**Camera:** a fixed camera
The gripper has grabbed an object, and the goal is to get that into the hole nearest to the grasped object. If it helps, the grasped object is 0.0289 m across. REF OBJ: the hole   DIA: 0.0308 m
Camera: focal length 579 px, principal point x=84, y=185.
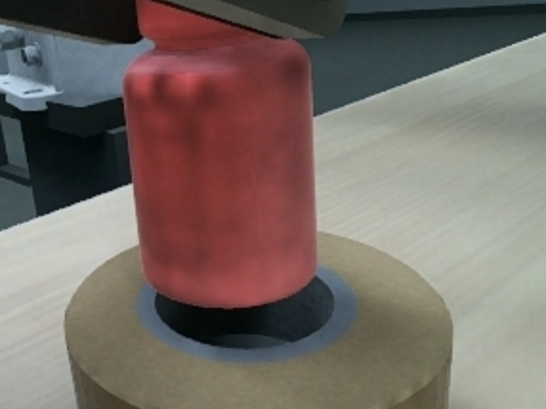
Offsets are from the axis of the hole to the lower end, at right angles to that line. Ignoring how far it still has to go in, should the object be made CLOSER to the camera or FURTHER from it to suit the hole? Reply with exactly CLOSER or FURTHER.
FURTHER
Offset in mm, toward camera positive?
3 mm
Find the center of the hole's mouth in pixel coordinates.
x=240, y=297
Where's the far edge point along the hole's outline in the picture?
x=237, y=257
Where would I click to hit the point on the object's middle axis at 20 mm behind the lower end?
x=218, y=153
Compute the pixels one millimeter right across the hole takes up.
5.8
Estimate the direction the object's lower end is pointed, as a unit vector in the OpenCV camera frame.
[0.14, 0.94, 0.31]
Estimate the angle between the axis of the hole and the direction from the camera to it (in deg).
59 degrees
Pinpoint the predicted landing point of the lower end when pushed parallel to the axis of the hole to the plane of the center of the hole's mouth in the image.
x=229, y=305
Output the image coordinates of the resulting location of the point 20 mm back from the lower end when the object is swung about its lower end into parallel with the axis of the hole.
x=219, y=153
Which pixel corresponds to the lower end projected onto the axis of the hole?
x=238, y=257
